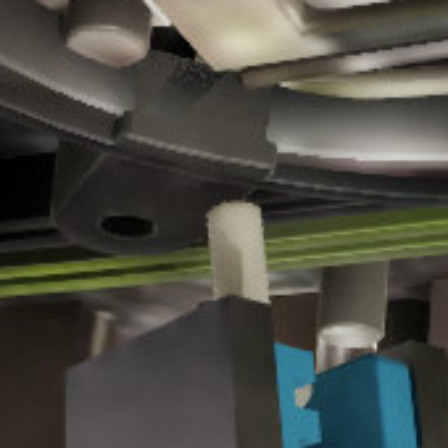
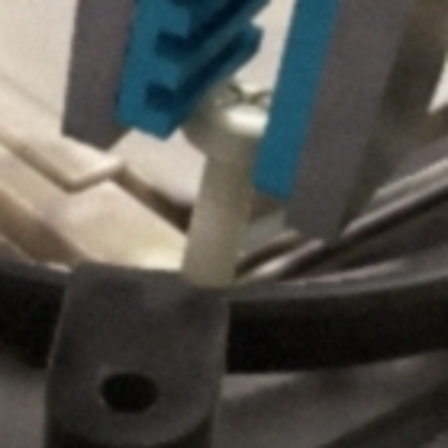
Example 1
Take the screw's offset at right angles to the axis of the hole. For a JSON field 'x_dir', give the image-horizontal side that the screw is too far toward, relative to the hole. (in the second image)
right
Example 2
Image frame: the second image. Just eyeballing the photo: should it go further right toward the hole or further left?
It should go further left.
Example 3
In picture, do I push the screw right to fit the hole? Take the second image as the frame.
No
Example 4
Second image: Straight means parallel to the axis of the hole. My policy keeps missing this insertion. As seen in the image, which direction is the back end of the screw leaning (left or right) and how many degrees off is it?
Right, 8.4 degrees
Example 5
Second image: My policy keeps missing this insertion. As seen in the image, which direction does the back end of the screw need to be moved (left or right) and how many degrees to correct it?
Left, 8.4 degrees
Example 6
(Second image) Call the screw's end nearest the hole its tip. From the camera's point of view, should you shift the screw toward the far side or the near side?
The near side
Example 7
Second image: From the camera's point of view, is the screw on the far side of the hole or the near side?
The far side
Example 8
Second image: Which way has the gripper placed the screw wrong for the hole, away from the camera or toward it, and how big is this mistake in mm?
Away from the camera, 11.0 mm.
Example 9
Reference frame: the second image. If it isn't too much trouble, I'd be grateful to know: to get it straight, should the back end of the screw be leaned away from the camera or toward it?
Toward
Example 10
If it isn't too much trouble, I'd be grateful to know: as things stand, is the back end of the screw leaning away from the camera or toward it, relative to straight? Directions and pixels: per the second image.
Away
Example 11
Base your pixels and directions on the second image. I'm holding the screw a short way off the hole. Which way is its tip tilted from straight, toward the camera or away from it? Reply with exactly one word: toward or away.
toward
